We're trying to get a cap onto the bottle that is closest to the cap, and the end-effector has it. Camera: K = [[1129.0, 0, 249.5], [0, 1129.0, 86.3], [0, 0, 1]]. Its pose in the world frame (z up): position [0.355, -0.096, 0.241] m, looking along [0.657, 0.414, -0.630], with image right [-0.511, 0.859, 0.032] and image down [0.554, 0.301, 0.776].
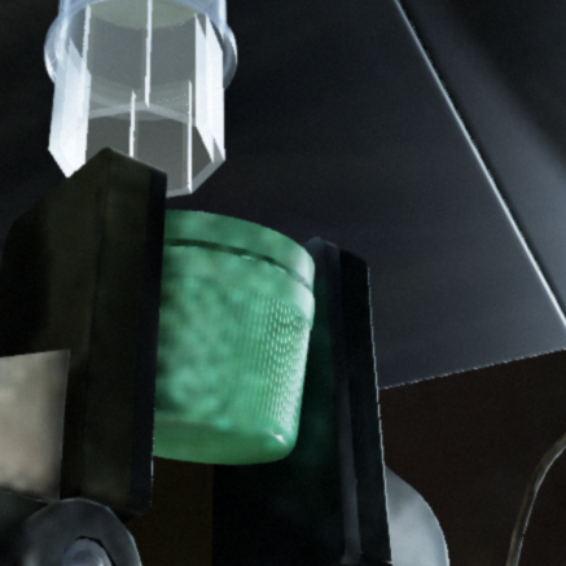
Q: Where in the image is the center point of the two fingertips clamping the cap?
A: (190, 235)
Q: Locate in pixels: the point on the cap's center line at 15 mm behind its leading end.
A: (185, 382)
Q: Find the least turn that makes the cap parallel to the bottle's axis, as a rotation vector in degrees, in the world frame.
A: [-3, -13, 0]
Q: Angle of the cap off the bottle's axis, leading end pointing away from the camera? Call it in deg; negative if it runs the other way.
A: -10.4
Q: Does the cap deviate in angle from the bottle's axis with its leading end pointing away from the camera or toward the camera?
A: Toward
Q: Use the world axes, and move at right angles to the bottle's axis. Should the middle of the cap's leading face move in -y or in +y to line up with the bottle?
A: -y
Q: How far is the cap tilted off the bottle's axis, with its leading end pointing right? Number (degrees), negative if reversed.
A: 8.8
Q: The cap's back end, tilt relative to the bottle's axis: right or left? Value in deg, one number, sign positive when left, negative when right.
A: 8.8
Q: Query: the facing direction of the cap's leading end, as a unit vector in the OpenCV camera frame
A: [0.13, -0.86, 0.48]
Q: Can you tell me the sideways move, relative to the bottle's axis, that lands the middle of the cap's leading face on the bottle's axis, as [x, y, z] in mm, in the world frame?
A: [1.1, -8.7, 0.0]
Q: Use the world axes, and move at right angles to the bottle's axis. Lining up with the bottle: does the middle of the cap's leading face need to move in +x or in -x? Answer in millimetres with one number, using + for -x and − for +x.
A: -1.1
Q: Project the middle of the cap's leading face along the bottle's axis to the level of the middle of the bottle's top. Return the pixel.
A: (205, 170)
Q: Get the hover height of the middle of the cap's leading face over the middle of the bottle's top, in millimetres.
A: 11.6 mm
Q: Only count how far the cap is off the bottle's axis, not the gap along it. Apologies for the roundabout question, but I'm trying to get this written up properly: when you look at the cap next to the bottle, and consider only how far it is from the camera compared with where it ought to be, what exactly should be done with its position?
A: Move it closer to the camera
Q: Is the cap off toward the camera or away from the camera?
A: away from the camera
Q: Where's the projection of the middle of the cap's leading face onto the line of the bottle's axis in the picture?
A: (134, 239)
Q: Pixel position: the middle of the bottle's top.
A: (137, 155)
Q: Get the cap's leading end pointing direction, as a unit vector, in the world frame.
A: [-0.23, 0.05, -0.97]
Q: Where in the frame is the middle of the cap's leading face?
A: (206, 253)
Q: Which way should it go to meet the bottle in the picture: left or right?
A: Left
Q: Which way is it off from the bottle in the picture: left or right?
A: Right
